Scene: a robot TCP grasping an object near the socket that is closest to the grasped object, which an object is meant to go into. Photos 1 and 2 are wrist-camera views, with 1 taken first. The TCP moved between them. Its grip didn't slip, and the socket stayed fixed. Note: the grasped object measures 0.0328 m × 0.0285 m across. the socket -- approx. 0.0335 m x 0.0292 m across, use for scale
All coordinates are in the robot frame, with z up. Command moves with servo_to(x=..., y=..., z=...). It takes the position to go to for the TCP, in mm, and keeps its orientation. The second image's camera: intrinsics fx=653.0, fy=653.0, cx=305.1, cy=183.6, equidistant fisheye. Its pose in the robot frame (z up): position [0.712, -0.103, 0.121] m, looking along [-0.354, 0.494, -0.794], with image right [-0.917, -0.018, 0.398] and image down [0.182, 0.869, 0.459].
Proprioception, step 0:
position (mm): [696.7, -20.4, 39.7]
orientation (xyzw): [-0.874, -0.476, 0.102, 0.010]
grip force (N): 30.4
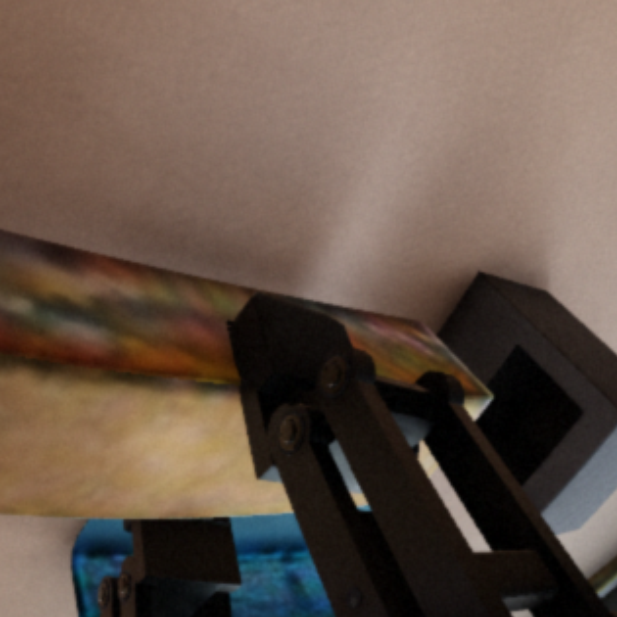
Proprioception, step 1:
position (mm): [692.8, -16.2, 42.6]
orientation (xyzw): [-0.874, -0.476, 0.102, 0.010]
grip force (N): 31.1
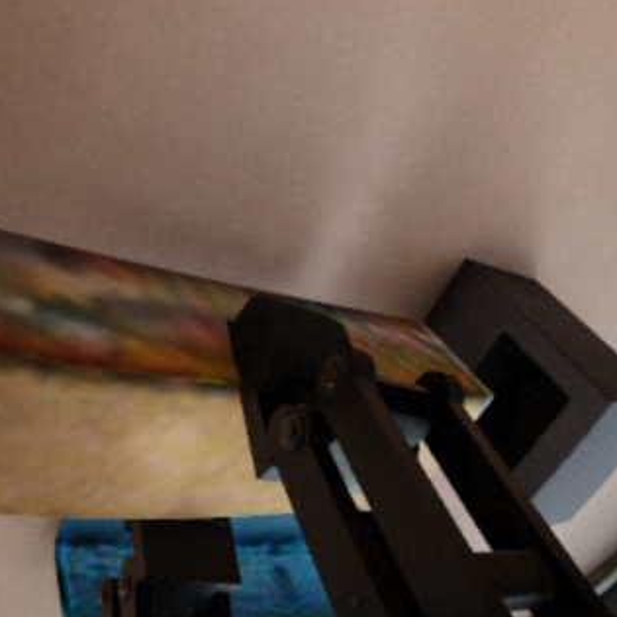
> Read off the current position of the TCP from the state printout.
[692.8, -16.2, 42.6]
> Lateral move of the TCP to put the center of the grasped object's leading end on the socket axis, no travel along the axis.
servo_to(x=692.2, y=-17.2, z=42.7)
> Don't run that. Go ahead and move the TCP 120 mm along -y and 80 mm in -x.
servo_to(x=612.8, y=-136.2, z=42.6)
